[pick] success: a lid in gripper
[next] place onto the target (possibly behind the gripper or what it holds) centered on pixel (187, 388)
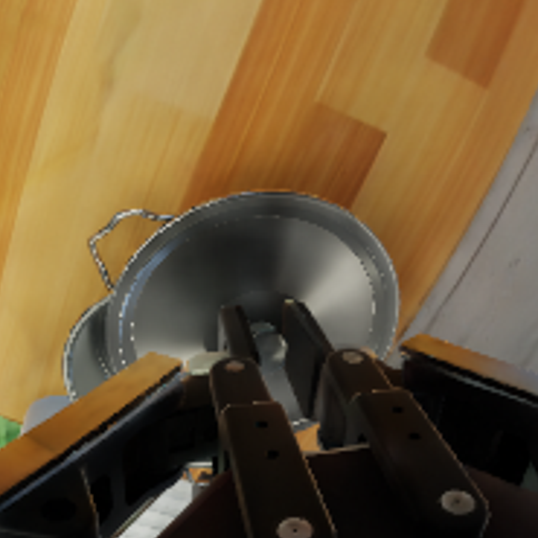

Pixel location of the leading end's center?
[256, 330]
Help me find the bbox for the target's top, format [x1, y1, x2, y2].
[61, 277, 317, 468]
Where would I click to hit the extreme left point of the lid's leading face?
[106, 334]
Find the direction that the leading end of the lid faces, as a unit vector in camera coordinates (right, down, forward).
[-0.02, -0.33, 0.94]
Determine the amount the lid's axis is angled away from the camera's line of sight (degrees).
35
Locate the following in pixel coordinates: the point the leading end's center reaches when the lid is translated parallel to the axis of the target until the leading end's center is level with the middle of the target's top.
[256, 317]
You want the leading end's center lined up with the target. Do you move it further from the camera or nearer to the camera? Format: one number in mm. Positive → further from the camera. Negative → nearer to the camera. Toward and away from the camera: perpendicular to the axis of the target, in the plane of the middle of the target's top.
34.0
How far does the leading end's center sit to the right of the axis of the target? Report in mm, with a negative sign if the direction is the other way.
23.3
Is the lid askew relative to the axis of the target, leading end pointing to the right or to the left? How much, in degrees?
8° left
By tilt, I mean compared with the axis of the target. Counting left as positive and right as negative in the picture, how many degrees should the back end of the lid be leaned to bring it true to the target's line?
8°
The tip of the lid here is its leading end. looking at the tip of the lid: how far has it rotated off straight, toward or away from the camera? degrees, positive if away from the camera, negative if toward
+3°
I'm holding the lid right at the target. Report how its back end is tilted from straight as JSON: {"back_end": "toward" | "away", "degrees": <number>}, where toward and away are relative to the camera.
{"back_end": "toward", "degrees": 3}
